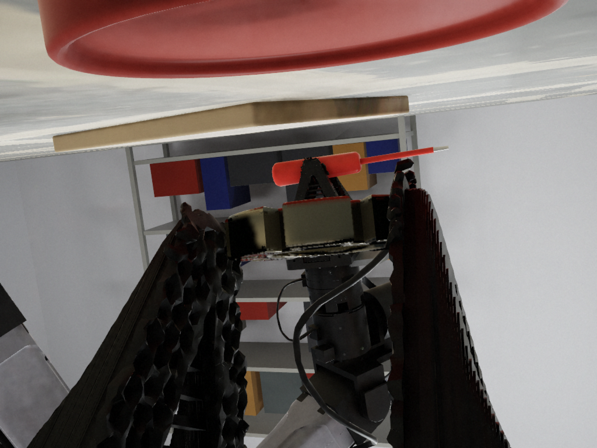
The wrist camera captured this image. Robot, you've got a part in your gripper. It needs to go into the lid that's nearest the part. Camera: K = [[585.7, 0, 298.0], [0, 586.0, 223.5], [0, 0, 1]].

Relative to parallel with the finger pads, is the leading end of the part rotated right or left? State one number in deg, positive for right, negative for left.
-1

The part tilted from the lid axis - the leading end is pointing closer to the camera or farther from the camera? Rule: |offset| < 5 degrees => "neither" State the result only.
Farther

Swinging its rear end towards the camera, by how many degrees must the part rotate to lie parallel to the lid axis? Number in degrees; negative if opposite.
-15

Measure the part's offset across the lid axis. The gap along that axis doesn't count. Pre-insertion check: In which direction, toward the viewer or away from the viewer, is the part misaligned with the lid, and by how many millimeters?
Toward the viewer, 6.5 mm
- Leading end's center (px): [324, 211]
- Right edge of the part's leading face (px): [423, 201]
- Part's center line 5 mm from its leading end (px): [326, 238]
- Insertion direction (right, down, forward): [-0.11, -0.98, -0.15]
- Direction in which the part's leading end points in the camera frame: [-0.09, -0.99, 0.11]
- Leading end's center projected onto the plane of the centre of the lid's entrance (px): [306, 38]
